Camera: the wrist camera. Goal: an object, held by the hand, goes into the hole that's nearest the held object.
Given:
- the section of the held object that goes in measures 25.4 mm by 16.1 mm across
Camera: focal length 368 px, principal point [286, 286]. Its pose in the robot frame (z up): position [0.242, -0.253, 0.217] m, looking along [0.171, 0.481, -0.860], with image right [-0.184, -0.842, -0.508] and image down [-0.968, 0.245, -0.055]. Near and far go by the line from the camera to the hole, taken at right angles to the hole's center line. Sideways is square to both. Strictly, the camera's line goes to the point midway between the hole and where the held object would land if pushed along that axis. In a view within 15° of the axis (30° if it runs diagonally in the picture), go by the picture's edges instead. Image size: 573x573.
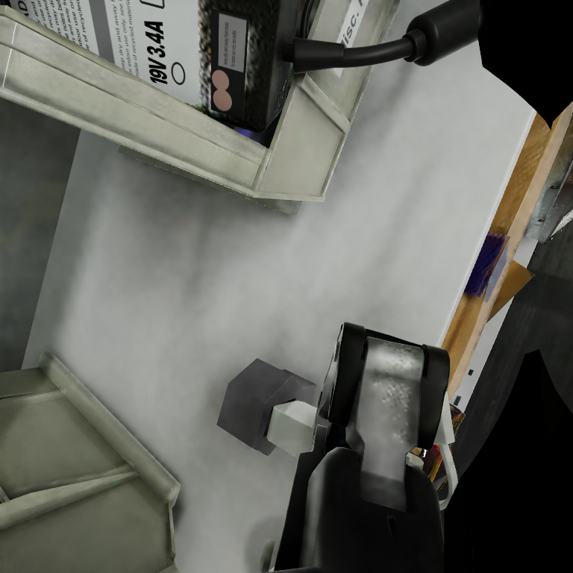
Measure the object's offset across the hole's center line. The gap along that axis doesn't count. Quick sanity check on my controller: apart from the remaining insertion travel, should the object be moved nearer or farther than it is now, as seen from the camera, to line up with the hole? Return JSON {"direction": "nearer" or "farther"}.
{"direction": "farther"}
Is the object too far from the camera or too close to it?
Too close to the camera, by 13 mm.
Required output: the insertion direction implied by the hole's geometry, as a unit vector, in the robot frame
[0.51, 0.86, 0.00]
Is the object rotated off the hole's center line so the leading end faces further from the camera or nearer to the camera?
further
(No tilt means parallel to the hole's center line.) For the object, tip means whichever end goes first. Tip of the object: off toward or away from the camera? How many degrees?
Away, 9°
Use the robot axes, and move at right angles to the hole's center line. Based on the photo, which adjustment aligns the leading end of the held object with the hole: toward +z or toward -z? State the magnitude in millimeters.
-z, 12 mm
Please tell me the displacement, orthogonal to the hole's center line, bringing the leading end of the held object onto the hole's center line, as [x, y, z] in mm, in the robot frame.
[-5.1, 3.0, -11.9]
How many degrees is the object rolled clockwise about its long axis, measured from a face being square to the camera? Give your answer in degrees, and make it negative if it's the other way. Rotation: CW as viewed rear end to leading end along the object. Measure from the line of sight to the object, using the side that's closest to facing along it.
-25
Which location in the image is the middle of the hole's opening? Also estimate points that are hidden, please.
[280, 416]
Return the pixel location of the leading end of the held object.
[281, 417]
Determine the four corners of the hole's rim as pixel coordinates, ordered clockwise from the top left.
[271, 407], [296, 397], [287, 424], [262, 437]
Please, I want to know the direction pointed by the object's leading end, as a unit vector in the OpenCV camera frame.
[-0.76, -0.19, 0.62]
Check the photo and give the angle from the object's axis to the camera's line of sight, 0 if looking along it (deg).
58 degrees
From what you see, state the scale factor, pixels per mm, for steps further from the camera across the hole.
0.7
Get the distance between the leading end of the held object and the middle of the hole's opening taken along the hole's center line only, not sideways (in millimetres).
7 mm
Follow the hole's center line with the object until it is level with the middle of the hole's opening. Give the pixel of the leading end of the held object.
[271, 411]
